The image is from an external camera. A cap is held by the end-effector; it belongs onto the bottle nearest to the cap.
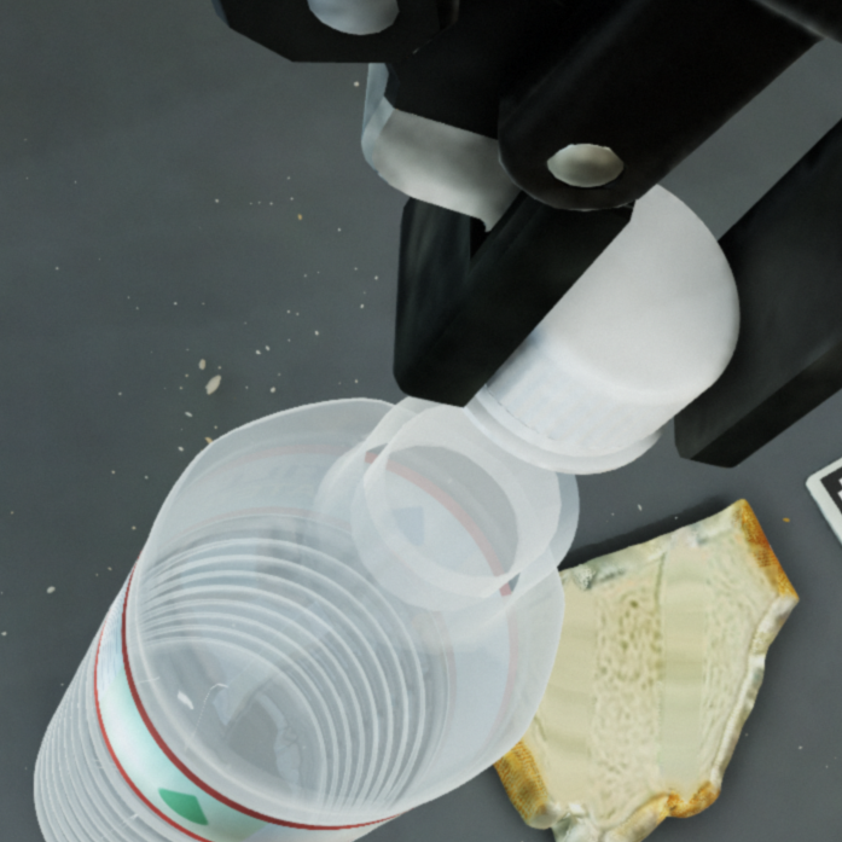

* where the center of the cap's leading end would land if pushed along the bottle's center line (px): [462, 452]

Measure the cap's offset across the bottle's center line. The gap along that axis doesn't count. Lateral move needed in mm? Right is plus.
1.8 mm

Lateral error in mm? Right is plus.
-1.8 mm
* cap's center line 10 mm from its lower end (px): [600, 308]
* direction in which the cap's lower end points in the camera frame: [-0.50, 0.36, 0.79]
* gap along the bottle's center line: 2.78 cm
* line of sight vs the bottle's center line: 29.6°
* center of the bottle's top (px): [475, 488]

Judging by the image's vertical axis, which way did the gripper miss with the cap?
Up

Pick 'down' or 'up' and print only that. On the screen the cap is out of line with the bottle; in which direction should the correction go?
down

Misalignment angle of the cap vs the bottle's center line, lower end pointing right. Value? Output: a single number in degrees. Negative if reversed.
-1.4

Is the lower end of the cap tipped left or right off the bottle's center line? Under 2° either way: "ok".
ok
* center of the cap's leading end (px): [556, 352]
